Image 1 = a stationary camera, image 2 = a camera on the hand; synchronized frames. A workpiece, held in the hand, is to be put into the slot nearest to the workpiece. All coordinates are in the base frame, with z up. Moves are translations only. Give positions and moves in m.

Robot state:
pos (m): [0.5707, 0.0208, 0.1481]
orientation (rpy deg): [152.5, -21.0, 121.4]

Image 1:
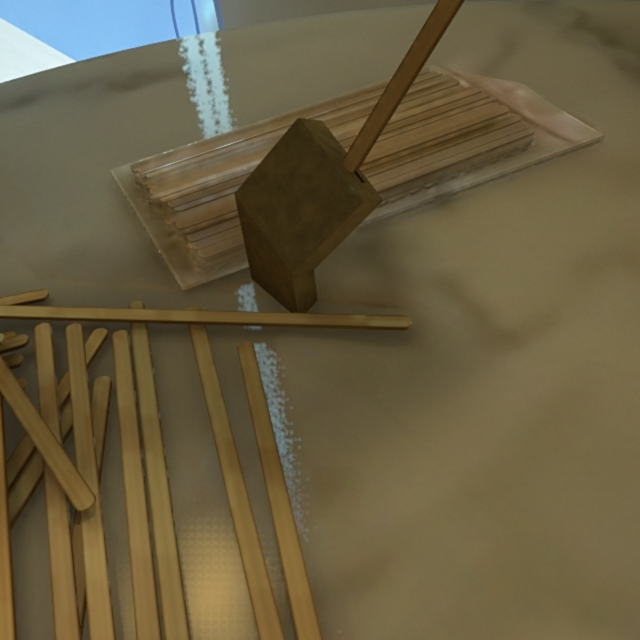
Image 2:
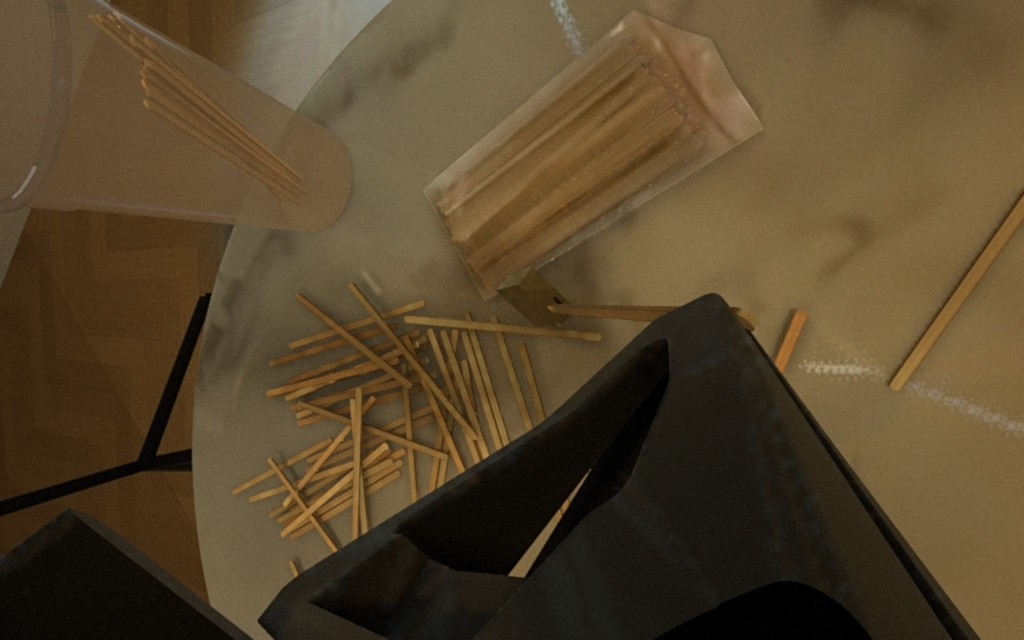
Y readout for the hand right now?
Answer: 0.0208
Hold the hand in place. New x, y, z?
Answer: [0.5707, 0.0208, 0.1481]
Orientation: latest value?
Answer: [152.5, -21.0, 121.4]
